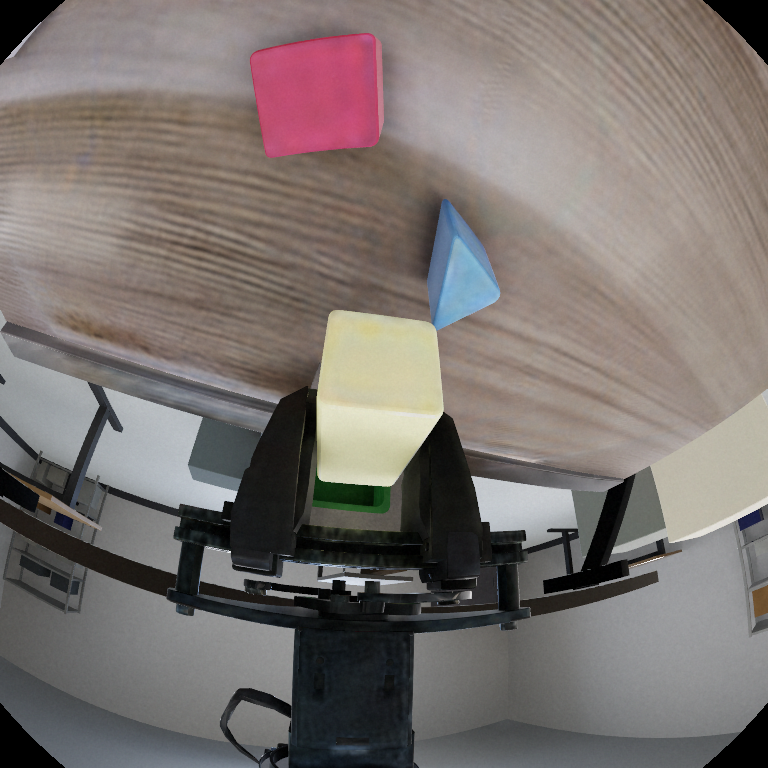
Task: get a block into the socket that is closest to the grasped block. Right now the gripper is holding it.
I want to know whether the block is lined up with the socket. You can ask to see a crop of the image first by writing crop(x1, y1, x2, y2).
crop(150, 240, 460, 550)
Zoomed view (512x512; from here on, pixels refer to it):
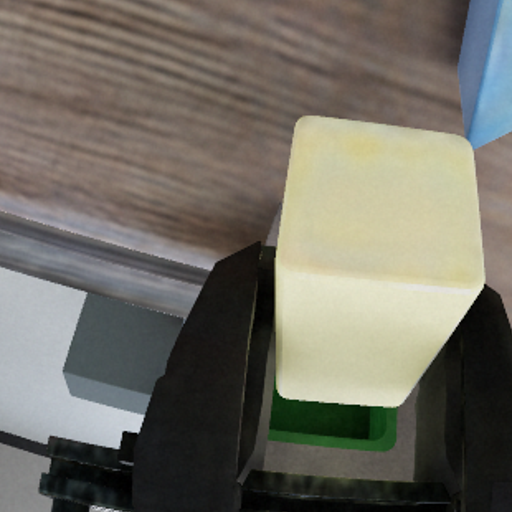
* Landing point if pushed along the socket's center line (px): [333, 377]
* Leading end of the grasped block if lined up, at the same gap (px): [334, 341]
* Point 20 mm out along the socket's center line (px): [334, 344]
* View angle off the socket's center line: 23°
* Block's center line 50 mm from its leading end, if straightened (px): [380, 213]
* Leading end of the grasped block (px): [343, 344]
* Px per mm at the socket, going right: 3.7

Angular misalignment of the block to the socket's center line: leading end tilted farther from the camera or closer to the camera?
Farther

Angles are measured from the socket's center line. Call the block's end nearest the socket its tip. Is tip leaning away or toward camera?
away
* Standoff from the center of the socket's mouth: 21.6 mm
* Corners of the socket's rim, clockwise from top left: [272, 312], [389, 327], [385, 441], [256, 428]
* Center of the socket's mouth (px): [326, 375]
